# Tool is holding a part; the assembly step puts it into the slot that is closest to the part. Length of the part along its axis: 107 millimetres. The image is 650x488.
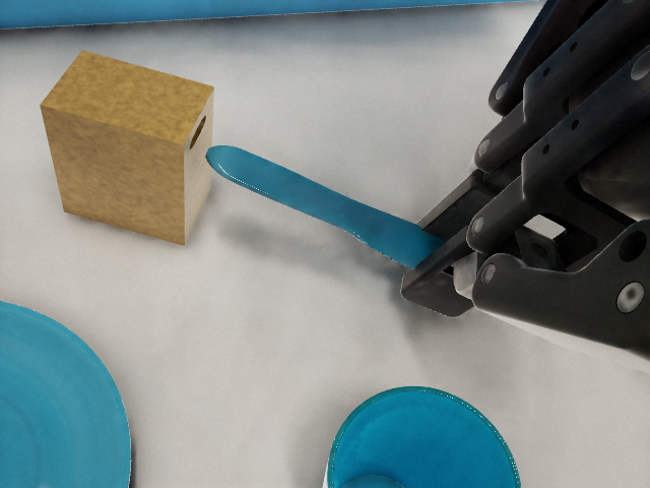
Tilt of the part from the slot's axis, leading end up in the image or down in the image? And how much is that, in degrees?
Up, 8°

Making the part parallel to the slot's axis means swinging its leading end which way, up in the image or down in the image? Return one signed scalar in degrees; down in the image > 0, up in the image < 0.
+8

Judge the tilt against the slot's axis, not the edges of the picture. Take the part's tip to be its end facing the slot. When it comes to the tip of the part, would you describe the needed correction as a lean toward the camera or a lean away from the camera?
Away

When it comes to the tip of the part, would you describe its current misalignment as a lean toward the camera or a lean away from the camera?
Toward

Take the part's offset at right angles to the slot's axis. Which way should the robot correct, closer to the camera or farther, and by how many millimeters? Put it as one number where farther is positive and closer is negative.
-2.2 mm

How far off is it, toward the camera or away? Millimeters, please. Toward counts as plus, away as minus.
-2.2 mm

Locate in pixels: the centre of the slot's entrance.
(198, 132)

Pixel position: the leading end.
(207, 152)

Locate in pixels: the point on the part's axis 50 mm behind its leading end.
(359, 218)

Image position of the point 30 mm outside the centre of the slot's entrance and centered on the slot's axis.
(296, 159)

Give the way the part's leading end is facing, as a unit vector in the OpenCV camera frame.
[-0.91, -0.38, -0.15]

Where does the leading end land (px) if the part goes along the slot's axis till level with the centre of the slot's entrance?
(195, 148)
